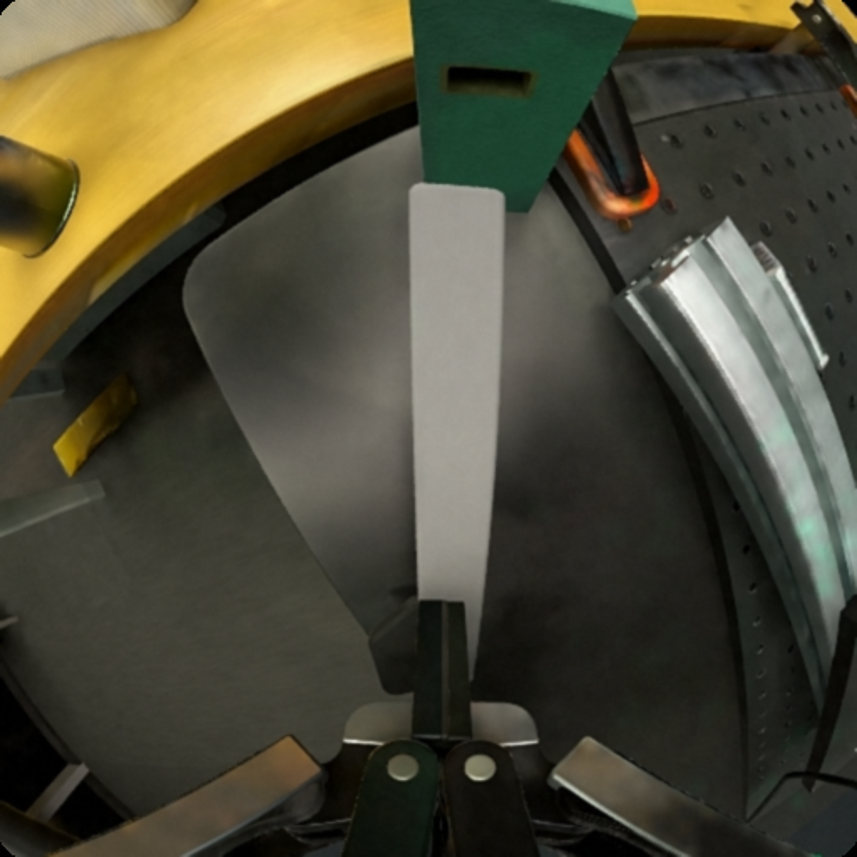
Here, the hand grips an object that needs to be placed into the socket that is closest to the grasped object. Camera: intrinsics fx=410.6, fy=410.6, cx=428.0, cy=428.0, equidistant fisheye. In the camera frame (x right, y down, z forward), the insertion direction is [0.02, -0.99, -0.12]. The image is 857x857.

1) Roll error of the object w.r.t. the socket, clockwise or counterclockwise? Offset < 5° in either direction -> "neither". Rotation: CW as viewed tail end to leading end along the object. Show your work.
Across its leading end, its midline runs from (411, 186) to (500, 187)
Matched to the socket, that would run from (410, 186) to (499, 188)
So it's rolled about 2° counterclockwise
Answer: neither
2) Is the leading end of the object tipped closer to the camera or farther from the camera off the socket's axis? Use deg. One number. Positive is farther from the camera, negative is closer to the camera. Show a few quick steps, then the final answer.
If it were straight, the object would be seen about 63° from end-on
It's seen about 78° from end-on
Its tail end leans 78 - 63 = 15° farther from the camera, so its leading end points closer to the camera
Answer: -15
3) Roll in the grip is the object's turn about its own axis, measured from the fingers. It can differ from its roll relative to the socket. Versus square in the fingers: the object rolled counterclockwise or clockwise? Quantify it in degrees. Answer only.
3° counterclockwise
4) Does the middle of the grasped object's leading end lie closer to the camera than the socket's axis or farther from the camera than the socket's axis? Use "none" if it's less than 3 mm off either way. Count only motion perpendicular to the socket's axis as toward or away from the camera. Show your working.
Leading end at (455, 186), socket at (488, 81)
Gap along the axis ≈ 32.0 mm
Pushed straight in, it lands at (455, 60)
Its miss has a component of 21.2 px closer to the camera
Scale that way ≈ 2.9 px/mm
Offset = 21.2 / 2.9 = 7.3 mm
Answer: closer
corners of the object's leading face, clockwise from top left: (408, 182), (502, 183), (497, 191), (413, 190)
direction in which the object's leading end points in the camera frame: [0.00, -0.93, -0.37]
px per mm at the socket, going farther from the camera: 2.7
